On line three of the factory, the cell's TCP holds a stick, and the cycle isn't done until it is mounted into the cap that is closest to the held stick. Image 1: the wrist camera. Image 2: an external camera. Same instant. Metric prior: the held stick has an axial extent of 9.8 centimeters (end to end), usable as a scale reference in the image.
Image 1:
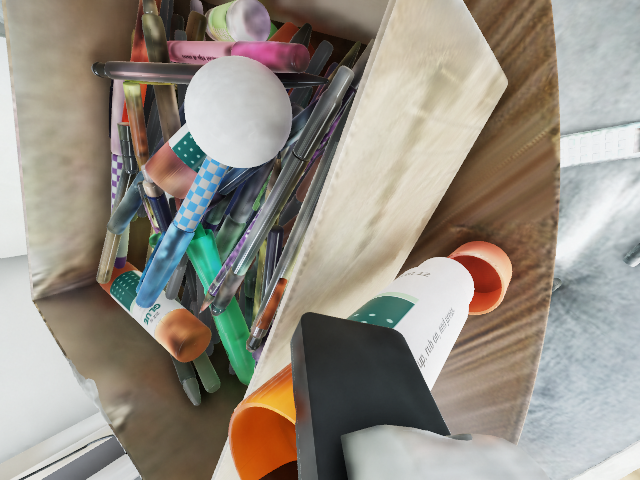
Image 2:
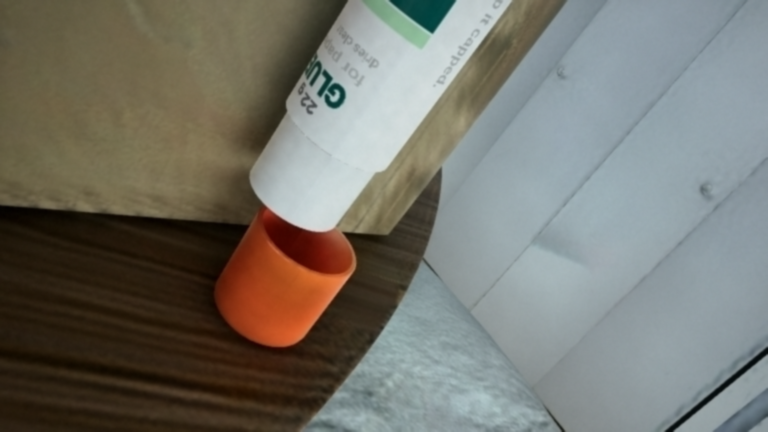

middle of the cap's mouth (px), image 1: (468, 284)
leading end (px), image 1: (442, 285)
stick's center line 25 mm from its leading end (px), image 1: (423, 307)
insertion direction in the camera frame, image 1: [0.59, -0.20, 0.78]
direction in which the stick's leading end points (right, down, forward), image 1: [0.57, -0.20, 0.80]
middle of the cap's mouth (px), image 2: (309, 237)
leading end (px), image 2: (294, 196)
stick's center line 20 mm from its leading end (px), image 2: (340, 130)
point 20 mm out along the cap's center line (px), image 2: (352, 173)
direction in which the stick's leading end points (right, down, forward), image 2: [-0.56, 0.72, 0.42]
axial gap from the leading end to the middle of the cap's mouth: 6.1 mm
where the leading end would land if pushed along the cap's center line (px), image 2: (282, 215)
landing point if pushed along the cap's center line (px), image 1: (446, 280)
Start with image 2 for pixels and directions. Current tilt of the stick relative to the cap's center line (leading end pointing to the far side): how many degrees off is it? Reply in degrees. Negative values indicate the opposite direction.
0
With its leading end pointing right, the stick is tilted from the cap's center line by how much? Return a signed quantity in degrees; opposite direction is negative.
-2
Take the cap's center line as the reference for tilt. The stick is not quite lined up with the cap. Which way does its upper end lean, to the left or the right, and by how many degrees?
To the right, 2°
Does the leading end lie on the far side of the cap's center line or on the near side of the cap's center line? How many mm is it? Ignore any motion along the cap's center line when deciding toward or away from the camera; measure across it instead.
far side, 2.1 mm
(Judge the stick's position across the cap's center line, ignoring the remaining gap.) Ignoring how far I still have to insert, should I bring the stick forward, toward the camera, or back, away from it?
I should bring it forward.
